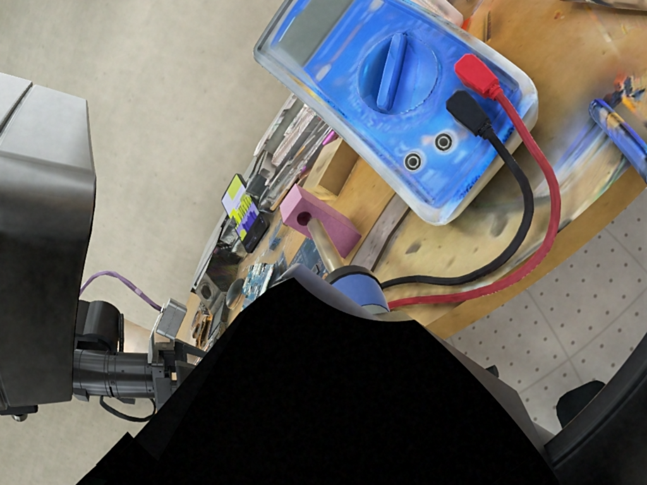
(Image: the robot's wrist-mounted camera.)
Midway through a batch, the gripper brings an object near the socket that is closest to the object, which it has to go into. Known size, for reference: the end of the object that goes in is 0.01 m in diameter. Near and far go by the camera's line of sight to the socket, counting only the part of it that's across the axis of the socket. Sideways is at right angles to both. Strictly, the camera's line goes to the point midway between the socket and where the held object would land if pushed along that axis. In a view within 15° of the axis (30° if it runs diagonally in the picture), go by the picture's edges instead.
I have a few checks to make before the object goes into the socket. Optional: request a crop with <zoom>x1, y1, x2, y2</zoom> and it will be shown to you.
<zoom>260, 170, 360, 270</zoom>
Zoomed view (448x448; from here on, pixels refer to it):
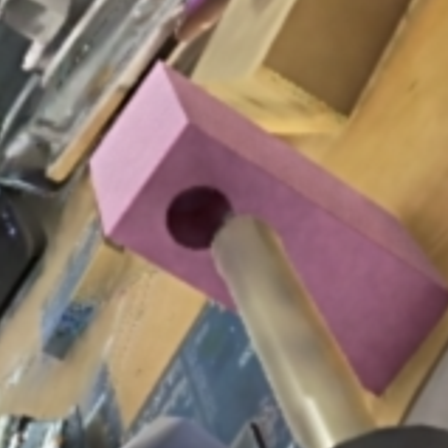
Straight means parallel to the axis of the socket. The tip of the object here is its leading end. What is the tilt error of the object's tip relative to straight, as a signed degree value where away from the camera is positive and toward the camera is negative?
+2.5°
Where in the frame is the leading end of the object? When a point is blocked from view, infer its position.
[227, 212]
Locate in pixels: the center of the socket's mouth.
[199, 218]
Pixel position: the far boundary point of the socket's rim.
[212, 247]
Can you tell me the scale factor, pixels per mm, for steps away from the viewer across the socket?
5.7
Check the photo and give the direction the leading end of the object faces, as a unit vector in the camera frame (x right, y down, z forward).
[-0.19, -0.38, 0.90]
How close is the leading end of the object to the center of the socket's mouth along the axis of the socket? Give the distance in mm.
3 mm
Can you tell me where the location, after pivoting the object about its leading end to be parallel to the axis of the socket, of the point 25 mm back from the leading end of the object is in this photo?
[255, 273]
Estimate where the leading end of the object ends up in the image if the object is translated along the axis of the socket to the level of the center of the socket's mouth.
[225, 207]
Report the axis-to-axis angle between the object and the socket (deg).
2.6
